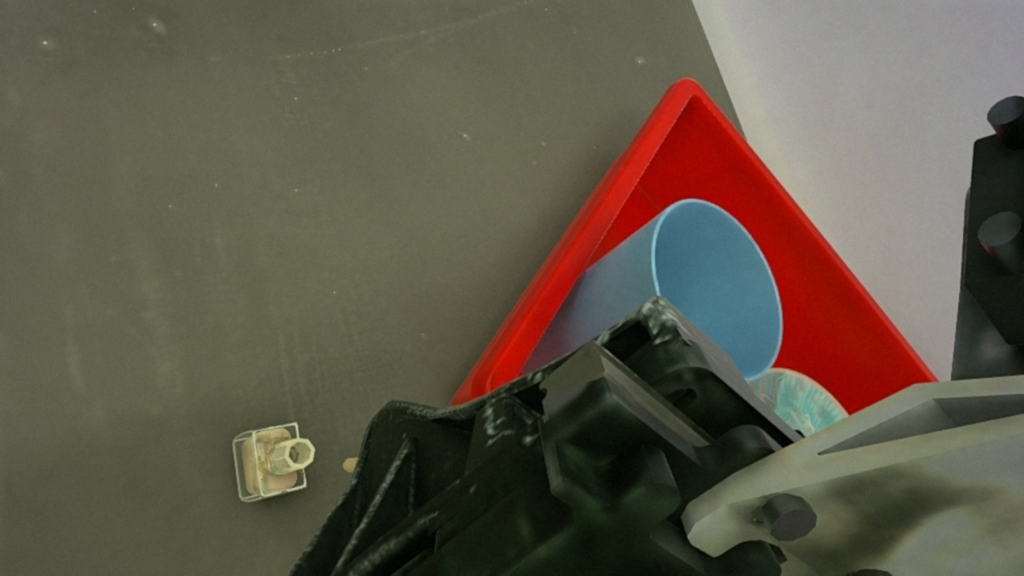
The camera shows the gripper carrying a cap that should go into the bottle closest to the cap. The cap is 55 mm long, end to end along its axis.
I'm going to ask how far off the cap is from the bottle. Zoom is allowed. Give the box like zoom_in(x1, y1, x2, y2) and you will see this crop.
zoom_in(270, 410, 380, 520)
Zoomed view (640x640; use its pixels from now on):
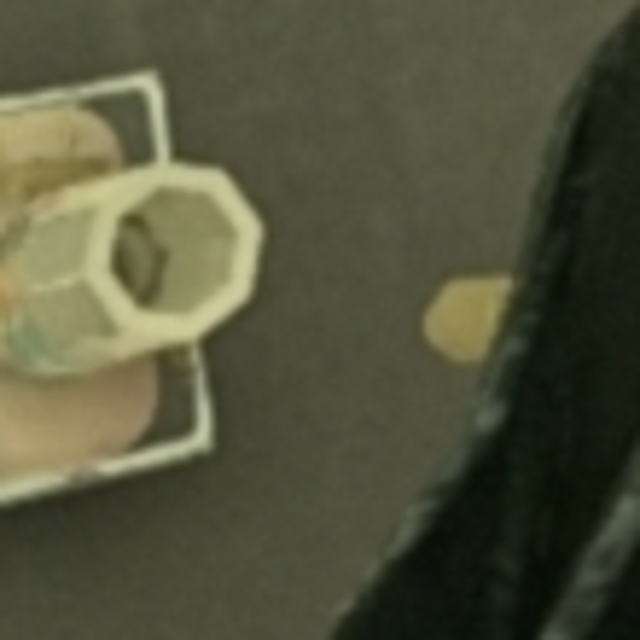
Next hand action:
Swing the cap's tail end 7° closer to the camera, pivoting on its leading end. Shift the cap 8 mm up in the image and 7 mm closer to the camera. Then guide it straight in.
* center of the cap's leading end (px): [439, 326]
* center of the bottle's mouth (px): [174, 251]
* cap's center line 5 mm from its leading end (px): [479, 317]
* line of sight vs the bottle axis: 17°
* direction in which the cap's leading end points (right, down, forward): [-0.65, 0.30, 0.70]
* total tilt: 7°
